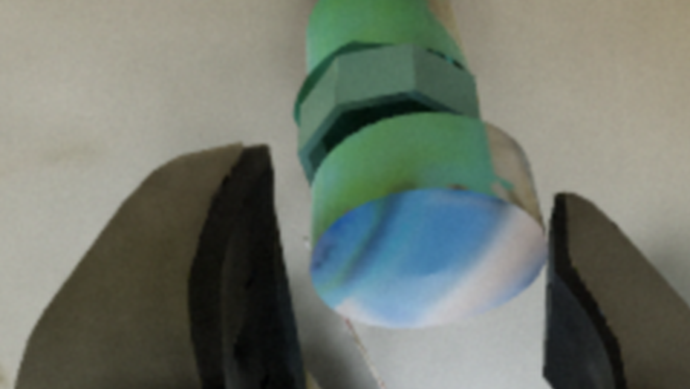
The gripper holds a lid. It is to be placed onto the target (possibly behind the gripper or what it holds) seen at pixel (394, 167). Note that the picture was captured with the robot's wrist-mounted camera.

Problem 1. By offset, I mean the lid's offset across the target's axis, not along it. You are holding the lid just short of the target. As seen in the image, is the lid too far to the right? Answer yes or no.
Yes
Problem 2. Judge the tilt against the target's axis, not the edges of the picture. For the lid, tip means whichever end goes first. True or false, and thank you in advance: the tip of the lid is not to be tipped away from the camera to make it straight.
False
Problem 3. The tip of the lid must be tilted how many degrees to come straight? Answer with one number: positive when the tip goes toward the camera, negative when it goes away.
-3°
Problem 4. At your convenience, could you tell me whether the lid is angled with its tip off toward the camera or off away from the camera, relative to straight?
Toward
